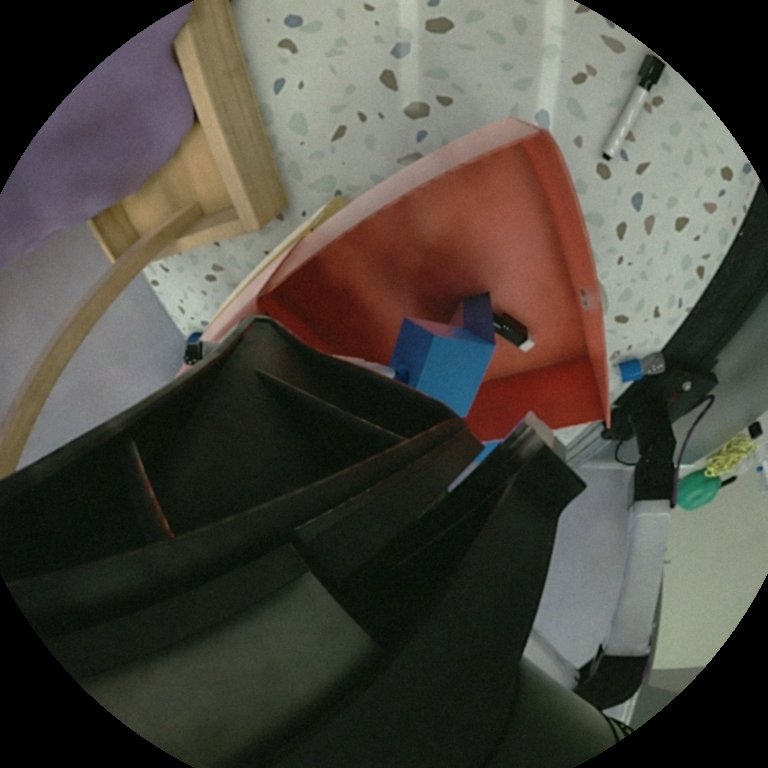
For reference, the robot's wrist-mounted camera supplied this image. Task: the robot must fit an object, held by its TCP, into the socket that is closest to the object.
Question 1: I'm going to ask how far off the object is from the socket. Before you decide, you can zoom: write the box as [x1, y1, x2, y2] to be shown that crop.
[350, 310, 450, 410]
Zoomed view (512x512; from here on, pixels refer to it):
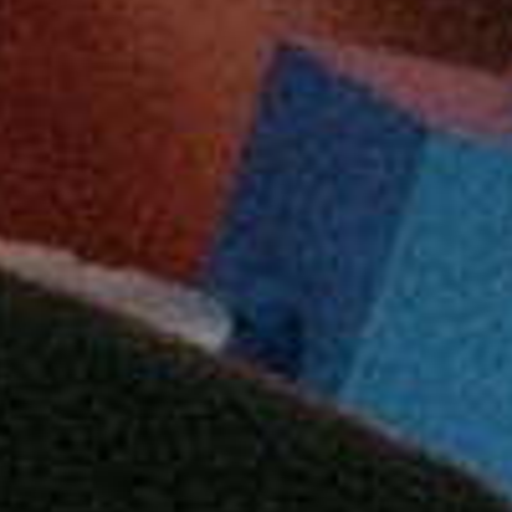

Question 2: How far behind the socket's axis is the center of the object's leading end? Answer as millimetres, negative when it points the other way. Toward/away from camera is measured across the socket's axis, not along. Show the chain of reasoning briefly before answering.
Leading end at (249, 326), socket at (267, 346)
Gap along the axis ≈ 2.2 mm
Pushed straight in, it lands at (269, 327)
Its miss has a component of 0.7 px toward the viewer
Scale that way ≈ 6.07 px/mm
Offset = 0.7 / 6.07 = 0.1 mm
Final answer: -0.1

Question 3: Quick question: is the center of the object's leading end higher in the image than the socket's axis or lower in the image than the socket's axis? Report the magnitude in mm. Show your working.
Leading end at (249, 326), socket at (267, 346)
Gap along the axis ≈ 2.2 mm
Pushed straight in, it lands at (269, 327)
Its miss has a component of 19.8 px toward the top of the picture
Scale that way ≈ 10.49 px/mm
Offset = 19.8 / 10.49 = 1.9 mm
Final answer: 1.9 mm higher

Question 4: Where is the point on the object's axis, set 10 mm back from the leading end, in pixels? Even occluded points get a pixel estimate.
(174, 318)

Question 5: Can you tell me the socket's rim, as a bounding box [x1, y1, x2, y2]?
[232, 284, 305, 409]

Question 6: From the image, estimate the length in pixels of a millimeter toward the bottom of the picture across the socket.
10.5

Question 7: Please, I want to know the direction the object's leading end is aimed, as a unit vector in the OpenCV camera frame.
[0.71, 0.04, 0.70]

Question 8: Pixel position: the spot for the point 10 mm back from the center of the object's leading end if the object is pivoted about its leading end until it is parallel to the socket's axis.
(159, 321)

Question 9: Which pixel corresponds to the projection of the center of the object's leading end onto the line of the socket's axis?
(248, 346)
